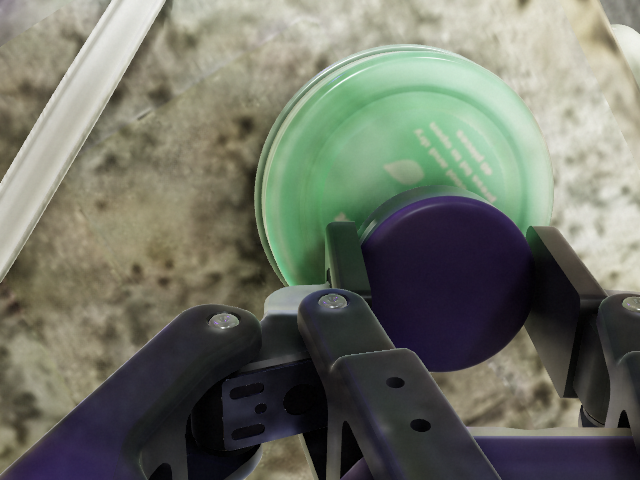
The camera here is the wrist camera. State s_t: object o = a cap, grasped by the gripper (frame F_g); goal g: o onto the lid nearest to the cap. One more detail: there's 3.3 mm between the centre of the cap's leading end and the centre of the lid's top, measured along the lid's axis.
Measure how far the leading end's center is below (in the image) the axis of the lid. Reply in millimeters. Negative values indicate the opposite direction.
+14
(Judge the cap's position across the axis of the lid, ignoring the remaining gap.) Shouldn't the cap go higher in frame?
Yes
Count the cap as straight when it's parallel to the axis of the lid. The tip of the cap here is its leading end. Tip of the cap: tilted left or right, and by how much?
Right by 6°
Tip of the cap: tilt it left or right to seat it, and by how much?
Left by 6°
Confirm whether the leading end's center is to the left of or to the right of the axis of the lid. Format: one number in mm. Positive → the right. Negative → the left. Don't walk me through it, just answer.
+3
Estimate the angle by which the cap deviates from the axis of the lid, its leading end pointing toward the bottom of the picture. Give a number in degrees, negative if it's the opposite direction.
-1
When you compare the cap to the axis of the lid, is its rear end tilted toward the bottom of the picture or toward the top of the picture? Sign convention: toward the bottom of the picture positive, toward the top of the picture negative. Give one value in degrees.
+1
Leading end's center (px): (432, 269)
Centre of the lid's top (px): (415, 205)
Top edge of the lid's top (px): (420, 51)
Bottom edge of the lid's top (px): (411, 346)
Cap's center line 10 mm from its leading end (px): (441, 282)
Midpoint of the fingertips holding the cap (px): (435, 261)
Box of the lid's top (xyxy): [267, 52, 555, 345]
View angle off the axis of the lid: 20 degrees
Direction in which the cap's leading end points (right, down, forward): [-0.06, -0.26, 0.96]
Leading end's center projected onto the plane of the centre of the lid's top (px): (428, 265)
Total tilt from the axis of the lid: 6 degrees
